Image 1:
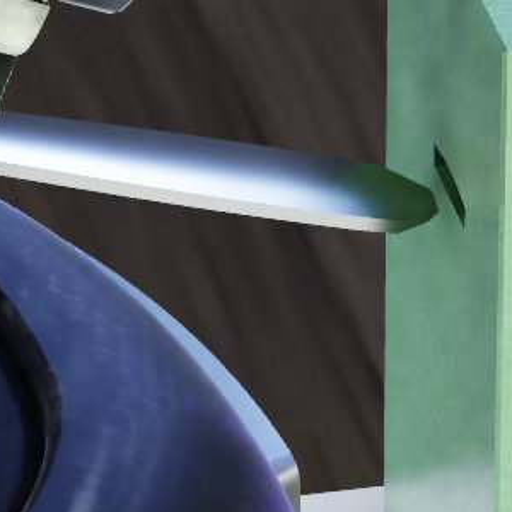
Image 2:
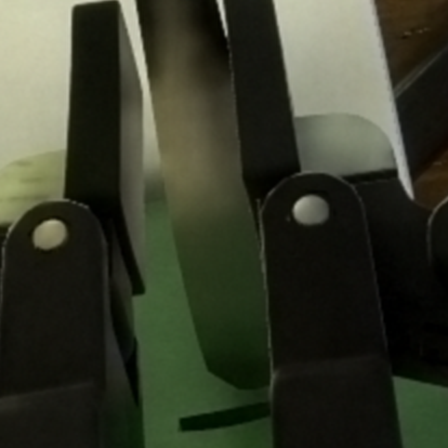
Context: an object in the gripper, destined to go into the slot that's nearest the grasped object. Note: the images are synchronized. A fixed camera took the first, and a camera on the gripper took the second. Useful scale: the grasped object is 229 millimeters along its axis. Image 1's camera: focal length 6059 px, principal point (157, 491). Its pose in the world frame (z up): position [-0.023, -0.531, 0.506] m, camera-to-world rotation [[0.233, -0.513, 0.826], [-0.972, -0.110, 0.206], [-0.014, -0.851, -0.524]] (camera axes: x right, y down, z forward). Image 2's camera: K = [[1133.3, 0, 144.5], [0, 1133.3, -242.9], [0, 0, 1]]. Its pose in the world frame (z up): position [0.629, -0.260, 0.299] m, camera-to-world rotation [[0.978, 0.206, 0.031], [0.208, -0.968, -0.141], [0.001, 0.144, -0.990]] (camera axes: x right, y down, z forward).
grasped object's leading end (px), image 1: (432, 204)
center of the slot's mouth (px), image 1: (449, 183)
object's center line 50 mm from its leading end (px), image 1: (75, 151)
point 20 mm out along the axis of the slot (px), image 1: (302, 198)
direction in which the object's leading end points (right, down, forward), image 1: [0.96, 0.13, 0.26]
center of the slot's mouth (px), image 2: (228, 417)
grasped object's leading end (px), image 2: (255, 383)
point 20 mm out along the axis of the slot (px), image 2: (205, 316)
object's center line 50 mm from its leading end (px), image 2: (211, 174)
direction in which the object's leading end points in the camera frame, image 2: [0.18, 0.90, 0.39]
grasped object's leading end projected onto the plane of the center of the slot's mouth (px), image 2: (256, 387)
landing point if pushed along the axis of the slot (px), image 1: (439, 203)
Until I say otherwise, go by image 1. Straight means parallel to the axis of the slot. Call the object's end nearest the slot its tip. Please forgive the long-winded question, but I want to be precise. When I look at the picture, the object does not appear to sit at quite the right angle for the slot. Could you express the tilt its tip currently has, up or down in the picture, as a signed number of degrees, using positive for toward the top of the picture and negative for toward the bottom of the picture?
-14°
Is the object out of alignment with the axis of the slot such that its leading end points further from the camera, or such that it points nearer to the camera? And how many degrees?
further, 6°
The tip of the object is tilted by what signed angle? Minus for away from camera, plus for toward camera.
-6°
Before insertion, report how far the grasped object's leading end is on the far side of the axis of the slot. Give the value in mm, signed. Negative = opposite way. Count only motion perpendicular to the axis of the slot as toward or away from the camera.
+8
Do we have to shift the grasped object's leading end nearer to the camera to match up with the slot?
yes
